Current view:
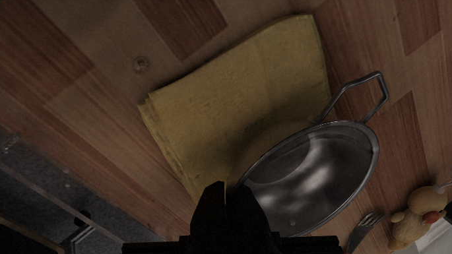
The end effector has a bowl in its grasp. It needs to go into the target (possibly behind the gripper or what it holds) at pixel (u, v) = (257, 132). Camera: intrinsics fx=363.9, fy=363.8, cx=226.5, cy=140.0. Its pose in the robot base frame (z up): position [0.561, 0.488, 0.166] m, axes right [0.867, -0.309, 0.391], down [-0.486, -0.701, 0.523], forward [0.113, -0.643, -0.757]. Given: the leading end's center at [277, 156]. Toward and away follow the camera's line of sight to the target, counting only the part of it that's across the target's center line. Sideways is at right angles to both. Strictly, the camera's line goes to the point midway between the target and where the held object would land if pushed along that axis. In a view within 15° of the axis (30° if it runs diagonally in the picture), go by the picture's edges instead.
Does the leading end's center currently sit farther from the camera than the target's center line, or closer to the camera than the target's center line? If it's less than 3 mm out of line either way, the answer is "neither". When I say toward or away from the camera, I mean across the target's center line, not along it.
farther
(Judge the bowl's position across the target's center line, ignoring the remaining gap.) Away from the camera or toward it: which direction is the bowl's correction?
Toward the camera.
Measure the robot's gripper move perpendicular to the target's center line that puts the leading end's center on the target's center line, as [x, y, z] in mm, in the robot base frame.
[-5.4, 21.0, 0.0]
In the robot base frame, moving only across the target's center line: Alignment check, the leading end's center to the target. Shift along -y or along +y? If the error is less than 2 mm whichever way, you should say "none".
+y
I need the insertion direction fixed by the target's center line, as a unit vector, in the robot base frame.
[0.00, 0.00, -1.00]
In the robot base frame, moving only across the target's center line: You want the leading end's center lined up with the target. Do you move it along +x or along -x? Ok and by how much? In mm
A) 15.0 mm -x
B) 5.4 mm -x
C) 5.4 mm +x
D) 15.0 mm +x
B
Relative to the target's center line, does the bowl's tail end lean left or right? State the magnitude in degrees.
left, 4.7 deg
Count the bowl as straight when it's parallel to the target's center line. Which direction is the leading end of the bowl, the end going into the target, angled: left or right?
right
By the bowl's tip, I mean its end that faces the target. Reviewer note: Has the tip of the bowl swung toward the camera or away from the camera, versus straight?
The tip has swung 6.7° toward the camera.
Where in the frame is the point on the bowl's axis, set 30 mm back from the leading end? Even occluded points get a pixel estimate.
[303, 192]
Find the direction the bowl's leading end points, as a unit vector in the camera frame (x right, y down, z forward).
[-0.39, -0.63, 0.67]
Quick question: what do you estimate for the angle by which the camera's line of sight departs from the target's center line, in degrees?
42.8 deg
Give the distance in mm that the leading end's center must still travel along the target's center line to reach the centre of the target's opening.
5.3 mm
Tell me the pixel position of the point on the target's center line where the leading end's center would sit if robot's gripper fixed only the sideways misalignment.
[261, 136]
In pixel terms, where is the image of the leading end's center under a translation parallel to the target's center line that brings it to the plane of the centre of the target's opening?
[273, 152]
